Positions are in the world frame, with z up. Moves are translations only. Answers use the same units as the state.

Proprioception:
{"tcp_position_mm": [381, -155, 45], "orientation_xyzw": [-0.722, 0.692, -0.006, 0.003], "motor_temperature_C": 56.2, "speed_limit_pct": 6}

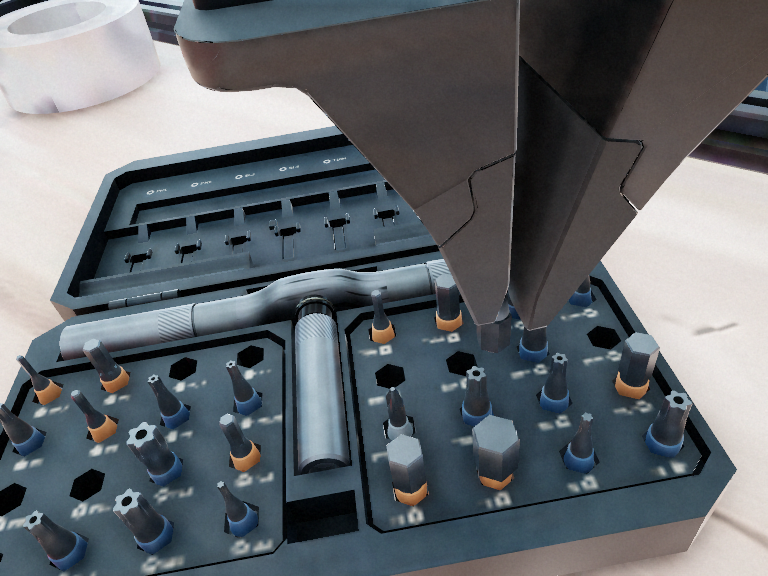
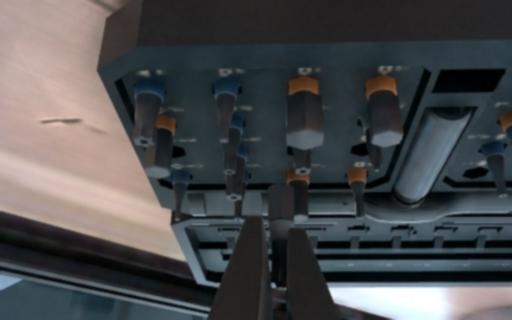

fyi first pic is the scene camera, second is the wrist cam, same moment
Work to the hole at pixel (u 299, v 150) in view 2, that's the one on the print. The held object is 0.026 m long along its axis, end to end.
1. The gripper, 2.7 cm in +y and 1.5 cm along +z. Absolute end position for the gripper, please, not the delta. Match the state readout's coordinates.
[381, -128, 60]
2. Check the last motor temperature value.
56.2 C
